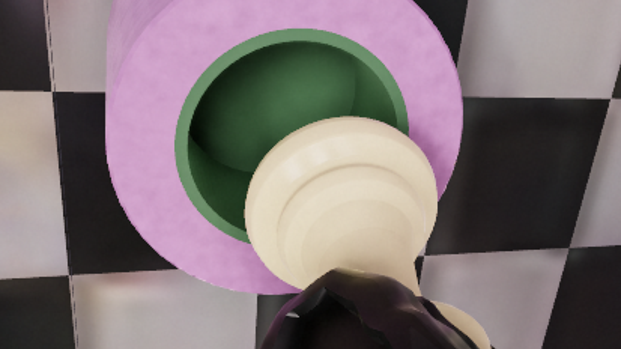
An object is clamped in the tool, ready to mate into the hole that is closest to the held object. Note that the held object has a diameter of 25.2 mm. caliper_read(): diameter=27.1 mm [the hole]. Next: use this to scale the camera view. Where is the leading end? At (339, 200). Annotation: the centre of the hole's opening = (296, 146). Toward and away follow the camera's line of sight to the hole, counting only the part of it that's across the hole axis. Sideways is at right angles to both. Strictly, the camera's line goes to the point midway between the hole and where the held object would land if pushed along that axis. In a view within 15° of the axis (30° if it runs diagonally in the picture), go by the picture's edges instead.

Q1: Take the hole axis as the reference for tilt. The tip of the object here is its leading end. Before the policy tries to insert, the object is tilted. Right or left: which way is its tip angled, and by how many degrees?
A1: Right, 4 degrees

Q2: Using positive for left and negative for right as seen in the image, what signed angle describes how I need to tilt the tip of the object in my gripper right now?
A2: 4°

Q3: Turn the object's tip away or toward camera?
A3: away

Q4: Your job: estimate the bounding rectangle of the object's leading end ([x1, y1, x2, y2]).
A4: [244, 113, 429, 276]

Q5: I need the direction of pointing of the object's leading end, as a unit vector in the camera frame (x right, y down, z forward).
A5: [-0.23, -0.55, 0.80]

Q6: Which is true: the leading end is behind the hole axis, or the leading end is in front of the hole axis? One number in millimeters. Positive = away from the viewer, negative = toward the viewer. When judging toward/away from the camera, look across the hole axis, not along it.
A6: 9

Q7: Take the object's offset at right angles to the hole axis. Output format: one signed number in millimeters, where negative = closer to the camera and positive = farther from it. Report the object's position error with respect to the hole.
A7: 9

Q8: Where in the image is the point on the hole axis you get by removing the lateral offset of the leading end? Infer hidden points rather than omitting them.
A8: (299, 152)

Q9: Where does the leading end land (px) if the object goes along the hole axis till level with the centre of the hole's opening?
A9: (336, 194)

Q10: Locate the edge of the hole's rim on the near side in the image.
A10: (247, 53)

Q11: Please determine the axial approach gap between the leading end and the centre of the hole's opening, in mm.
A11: 2

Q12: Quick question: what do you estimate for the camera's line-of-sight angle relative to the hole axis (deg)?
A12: 26

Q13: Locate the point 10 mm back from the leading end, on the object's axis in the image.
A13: (356, 242)
